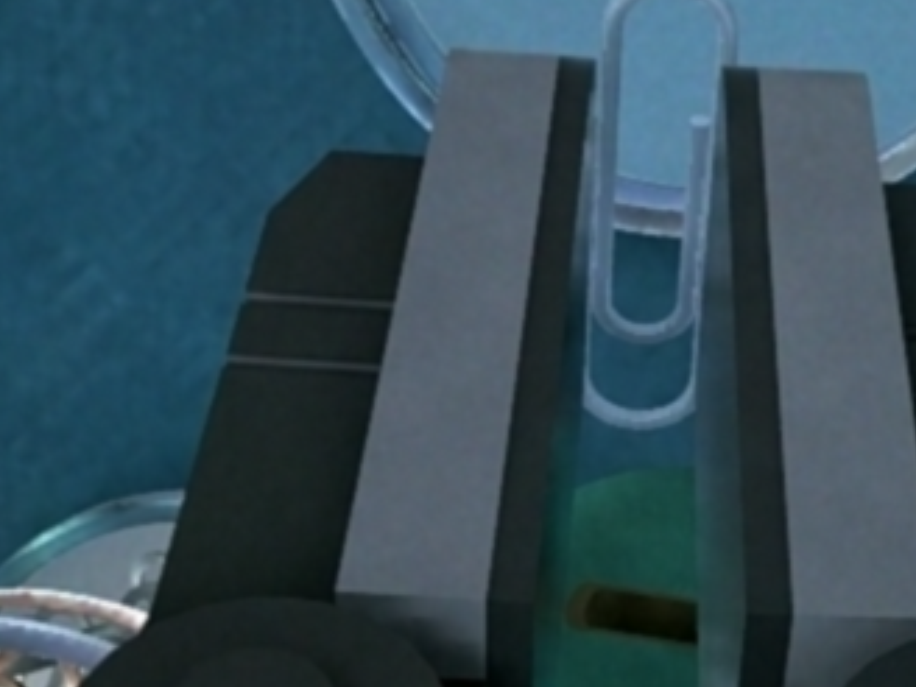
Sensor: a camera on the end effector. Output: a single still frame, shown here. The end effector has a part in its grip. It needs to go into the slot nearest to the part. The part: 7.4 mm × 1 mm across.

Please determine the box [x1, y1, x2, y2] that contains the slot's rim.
[579, 587, 746, 650]
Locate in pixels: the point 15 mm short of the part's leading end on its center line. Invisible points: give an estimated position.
[649, 201]
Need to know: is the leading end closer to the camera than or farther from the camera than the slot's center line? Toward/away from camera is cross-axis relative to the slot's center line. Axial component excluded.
Farther
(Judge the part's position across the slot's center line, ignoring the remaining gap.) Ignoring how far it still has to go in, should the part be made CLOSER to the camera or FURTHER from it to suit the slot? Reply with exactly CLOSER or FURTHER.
CLOSER
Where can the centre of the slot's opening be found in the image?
[663, 618]
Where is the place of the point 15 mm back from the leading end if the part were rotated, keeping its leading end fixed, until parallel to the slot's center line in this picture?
[605, 223]
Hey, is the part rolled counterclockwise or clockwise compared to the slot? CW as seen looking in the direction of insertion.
Counterclockwise
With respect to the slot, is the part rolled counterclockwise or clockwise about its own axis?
Counterclockwise
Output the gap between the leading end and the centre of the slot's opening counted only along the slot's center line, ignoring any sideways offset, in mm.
11.8
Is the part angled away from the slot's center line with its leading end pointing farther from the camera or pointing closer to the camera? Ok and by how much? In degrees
5° closer
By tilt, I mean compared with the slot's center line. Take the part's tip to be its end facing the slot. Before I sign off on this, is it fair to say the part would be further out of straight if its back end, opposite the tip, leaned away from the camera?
Yes
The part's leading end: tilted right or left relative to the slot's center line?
Left
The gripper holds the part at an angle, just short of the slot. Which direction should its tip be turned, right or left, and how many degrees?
Right, 9 degrees
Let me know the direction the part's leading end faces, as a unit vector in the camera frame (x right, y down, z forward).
[-0.07, 0.75, 0.65]
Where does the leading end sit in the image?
[636, 426]
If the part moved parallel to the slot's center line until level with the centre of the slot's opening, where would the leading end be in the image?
[657, 560]
